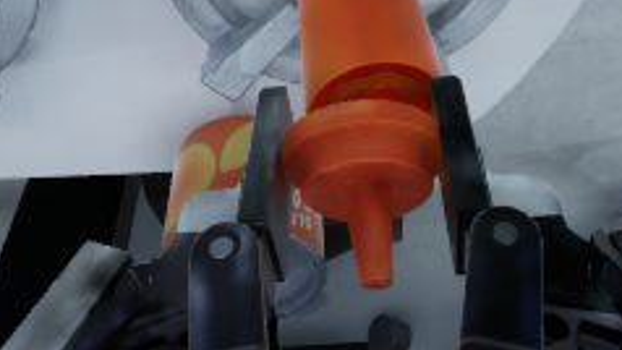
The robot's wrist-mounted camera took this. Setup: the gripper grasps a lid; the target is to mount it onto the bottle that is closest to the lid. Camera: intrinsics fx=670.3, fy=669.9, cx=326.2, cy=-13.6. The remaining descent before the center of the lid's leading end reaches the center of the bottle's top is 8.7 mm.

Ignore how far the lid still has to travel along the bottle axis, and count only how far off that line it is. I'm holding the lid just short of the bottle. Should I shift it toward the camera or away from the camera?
I should shift it away from the camera.
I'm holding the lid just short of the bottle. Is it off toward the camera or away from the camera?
It's off toward the camera.
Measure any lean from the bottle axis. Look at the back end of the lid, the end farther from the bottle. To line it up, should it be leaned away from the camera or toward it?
Toward it
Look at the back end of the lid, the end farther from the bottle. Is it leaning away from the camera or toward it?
Away
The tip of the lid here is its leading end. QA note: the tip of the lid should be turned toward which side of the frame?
Left
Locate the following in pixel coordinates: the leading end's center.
[363, 142]
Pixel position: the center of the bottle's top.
[381, 129]
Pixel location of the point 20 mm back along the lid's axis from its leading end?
[368, 232]
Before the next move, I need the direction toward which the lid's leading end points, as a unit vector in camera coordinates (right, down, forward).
[-0.02, -0.74, 0.67]
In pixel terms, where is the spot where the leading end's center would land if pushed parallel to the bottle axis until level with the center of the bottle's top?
[359, 114]
